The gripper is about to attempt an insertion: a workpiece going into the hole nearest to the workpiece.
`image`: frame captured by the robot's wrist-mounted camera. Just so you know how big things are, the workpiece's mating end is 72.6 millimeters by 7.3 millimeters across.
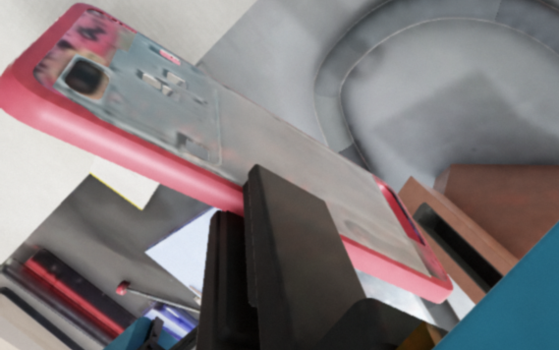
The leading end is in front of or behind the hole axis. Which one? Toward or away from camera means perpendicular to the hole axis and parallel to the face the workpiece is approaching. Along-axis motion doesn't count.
Behind

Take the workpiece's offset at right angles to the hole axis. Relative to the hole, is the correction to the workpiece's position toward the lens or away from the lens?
Toward the lens

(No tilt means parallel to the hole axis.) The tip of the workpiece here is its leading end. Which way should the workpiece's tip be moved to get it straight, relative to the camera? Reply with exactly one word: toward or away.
away

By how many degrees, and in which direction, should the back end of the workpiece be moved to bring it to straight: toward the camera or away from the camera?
4°, toward the camera

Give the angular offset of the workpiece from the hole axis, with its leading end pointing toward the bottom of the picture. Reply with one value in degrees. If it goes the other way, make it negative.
2

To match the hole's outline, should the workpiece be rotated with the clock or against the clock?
against

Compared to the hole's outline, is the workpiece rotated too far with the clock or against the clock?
with
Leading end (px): [417, 238]
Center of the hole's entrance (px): [467, 257]
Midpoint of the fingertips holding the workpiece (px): [269, 211]
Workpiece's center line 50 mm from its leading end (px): [332, 192]
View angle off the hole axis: 36°
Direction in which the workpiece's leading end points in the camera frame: [0.69, 0.49, 0.53]
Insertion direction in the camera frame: [0.67, 0.44, 0.59]
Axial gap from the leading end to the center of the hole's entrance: 26.1 mm
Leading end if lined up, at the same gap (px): [433, 241]
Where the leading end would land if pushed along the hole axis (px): [451, 254]
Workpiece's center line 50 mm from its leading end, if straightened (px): [334, 199]
